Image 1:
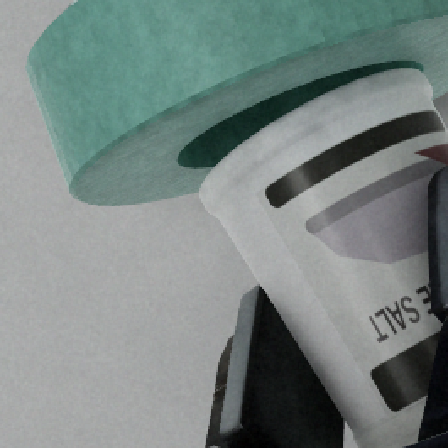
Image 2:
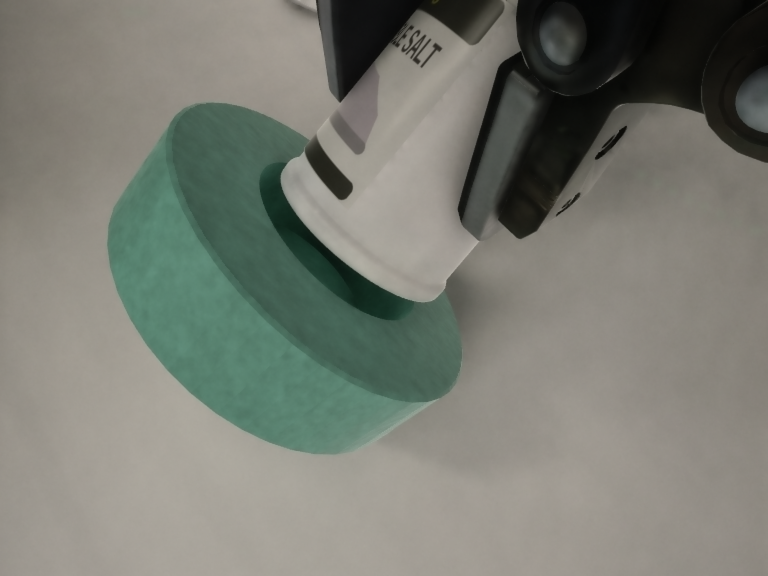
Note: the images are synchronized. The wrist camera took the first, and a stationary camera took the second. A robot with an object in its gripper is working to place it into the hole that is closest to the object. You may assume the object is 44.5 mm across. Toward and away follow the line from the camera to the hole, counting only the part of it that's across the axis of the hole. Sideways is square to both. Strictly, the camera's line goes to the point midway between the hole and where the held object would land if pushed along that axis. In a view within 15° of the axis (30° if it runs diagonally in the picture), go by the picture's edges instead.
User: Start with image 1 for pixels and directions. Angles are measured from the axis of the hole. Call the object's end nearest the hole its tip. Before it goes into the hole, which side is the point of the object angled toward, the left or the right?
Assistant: It's angled toward the left.
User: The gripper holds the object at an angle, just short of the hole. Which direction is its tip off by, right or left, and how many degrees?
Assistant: Left, 7 degrees
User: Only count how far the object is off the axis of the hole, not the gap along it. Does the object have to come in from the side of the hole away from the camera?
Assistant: Yes
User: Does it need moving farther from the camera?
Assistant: No.
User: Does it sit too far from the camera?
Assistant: Yes.
